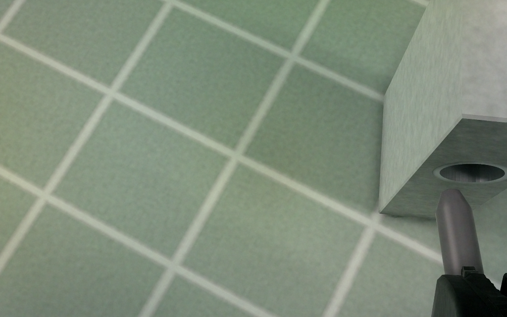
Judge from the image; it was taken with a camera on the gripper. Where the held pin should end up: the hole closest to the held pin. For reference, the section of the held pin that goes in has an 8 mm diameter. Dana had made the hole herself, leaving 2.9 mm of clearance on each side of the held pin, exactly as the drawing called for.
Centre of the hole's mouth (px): (471, 173)
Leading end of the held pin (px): (450, 191)
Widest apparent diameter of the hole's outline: 65 px
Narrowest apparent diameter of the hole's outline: 18 px
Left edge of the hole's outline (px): (439, 173)
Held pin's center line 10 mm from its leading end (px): (457, 233)
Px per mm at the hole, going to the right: 4.7
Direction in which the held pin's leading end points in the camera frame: [-0.01, -0.90, 0.43]
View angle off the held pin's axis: 70°
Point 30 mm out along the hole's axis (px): (471, 310)
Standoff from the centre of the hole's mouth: 4 mm
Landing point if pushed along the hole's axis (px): (450, 176)
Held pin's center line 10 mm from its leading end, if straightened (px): (449, 234)
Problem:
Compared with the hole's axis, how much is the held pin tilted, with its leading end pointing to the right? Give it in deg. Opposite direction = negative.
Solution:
-9
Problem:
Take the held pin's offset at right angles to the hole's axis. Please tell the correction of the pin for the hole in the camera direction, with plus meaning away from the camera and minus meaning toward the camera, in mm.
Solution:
-2 mm
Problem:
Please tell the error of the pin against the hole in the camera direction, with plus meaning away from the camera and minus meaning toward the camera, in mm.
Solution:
+2 mm
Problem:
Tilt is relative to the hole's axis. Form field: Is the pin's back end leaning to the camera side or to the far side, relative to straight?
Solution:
The back end leans 5° to the camera side.
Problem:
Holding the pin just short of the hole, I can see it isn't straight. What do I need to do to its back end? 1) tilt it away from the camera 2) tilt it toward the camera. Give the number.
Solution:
1
